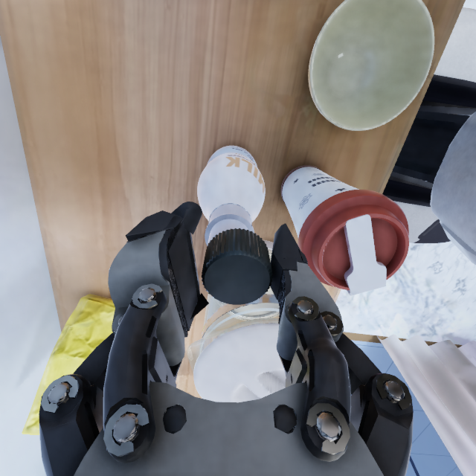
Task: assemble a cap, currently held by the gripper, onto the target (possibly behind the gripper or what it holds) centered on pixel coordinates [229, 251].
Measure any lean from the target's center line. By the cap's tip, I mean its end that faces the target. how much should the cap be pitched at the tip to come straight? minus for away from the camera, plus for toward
-5°

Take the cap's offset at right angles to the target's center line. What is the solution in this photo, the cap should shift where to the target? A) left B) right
A

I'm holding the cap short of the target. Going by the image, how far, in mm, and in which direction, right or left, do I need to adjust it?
4.2 mm, left

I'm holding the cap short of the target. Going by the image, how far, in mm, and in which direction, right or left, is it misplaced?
4.2 mm, right

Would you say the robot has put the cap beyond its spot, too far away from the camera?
No
